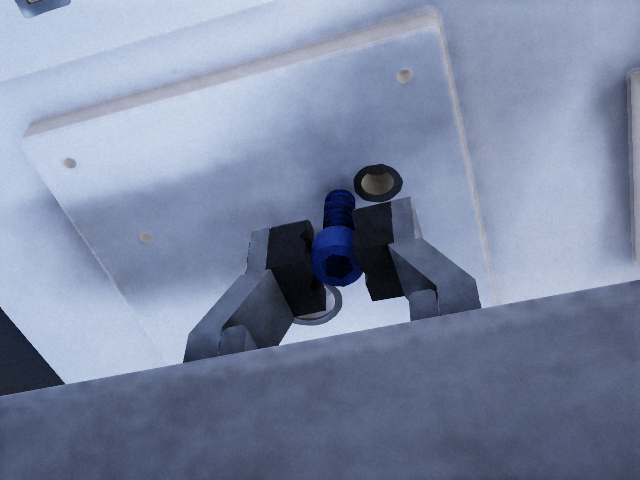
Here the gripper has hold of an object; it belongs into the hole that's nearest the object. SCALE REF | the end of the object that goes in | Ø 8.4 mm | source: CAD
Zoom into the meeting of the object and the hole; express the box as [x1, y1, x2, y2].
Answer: [270, 150, 440, 320]
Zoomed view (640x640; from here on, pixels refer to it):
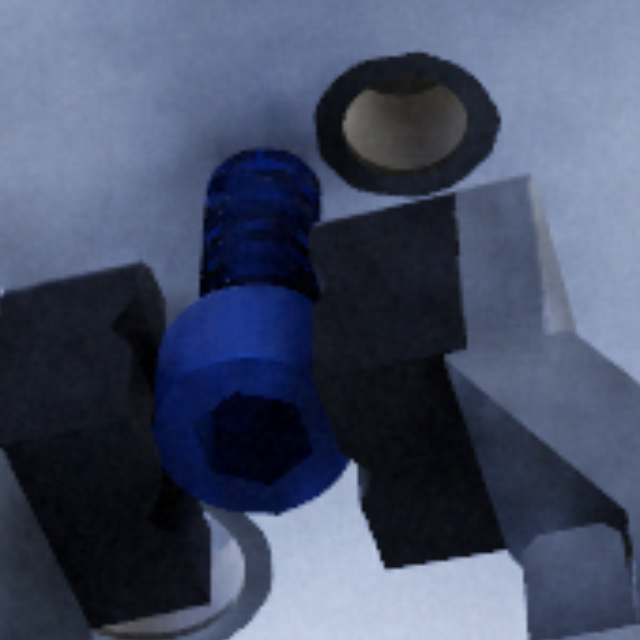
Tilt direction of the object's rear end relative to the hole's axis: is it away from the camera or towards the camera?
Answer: towards
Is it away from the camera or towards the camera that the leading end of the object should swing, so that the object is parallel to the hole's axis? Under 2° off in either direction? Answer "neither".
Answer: towards
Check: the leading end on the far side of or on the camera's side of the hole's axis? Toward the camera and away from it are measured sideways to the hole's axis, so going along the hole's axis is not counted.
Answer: far side
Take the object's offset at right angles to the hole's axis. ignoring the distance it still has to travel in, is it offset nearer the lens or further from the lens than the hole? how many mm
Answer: further from the lens, 3 mm
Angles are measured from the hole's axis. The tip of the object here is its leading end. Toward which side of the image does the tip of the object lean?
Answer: Right
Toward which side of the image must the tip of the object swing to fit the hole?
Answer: Left
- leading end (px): (263, 192)
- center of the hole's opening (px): (405, 127)
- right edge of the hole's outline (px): (468, 125)
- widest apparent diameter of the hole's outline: 124 px
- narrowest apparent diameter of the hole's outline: 99 px
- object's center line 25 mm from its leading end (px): (246, 410)
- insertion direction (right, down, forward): [0.03, -0.65, 0.76]
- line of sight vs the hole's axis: 36°
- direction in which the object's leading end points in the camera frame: [0.07, -0.60, 0.80]
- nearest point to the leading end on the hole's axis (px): (407, 150)
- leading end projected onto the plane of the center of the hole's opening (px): (264, 169)
